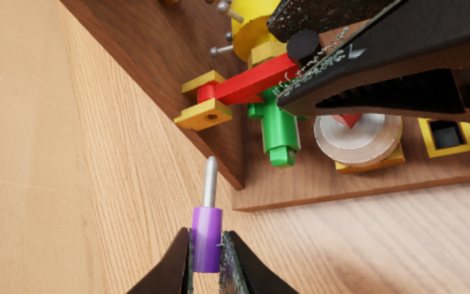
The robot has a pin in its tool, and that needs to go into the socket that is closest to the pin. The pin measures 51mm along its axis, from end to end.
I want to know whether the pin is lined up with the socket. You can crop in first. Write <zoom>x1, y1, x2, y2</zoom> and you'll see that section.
<zoom>140, 70, 290, 220</zoom>
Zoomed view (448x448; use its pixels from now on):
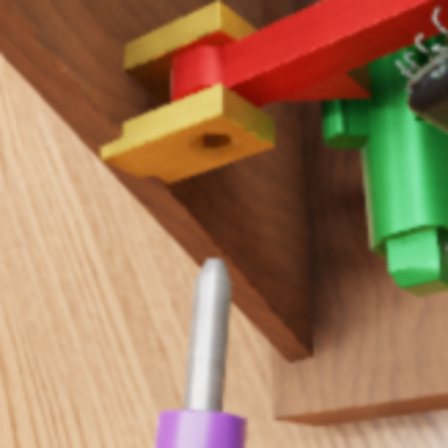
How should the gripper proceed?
Tilt the pin's back end 6 degrees right, pivoting on its leading end. Move the pin 6 mm to the far side. Then slide it straight in.
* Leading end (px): x=215, y=260
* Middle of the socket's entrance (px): x=213, y=144
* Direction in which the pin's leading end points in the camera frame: [0.05, -0.93, 0.36]
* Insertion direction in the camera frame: [-0.05, -0.93, 0.36]
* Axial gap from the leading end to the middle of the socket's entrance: 24 mm
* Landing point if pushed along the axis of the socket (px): x=212, y=129
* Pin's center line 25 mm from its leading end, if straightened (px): x=218, y=417
